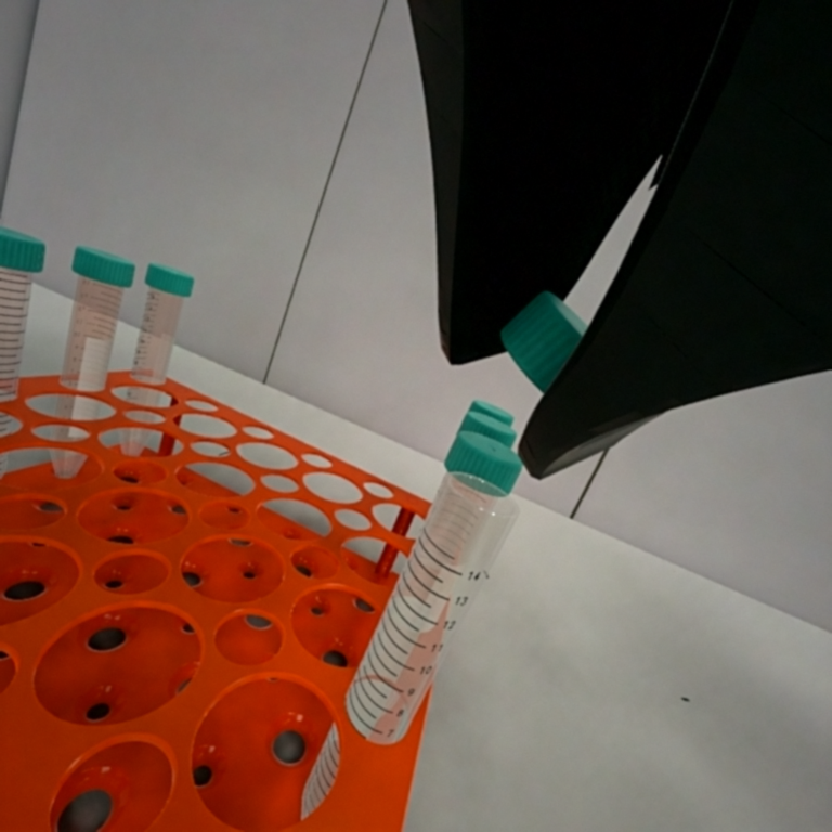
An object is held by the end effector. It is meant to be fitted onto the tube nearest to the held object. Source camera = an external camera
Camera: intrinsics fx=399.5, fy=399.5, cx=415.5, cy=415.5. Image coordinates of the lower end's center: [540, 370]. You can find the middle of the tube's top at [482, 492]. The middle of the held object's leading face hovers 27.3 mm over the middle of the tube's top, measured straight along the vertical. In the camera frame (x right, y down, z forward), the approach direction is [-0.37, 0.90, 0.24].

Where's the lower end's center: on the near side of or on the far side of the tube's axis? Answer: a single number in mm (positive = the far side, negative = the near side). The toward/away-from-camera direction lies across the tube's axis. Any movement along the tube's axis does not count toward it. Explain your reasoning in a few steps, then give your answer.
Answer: Lower end at [540, 370], tube at [482, 492]
Gap along the axis ≈ 27.3 mm
Pushed straight on, it lands at [482, 492]
Its miss has a component of 0.1 px to the far side
Scale that way ≈ 1.63 px/mm
Offset = 0.1 / 1.63 = 0.1 mm
Answer: 0.1
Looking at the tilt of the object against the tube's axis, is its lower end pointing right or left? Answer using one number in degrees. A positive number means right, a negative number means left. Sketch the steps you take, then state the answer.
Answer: Lower end at [540, 370]
10 mm back along its center line: [583, 333]
If it were straight, that would be at [563, 320]
The difference has a component of 23.0 px right
At about 5.69 px/mm, that's 23.0 / 5.69 = 4.0 mm
Its back end leans asin(4.0 / 10) = 24° that way, so its lower end points left
Answer: -24
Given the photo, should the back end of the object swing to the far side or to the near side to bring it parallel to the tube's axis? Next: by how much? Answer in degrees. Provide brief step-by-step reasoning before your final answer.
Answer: If it were straight, the object would be seen about 89° from end-on
It's seen about 77° from end-on
Its back end leans 89 - 77 = 12° to the near side, so its lower end points to the far side
Answer: 12° to the far side
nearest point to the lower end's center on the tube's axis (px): [540, 370]
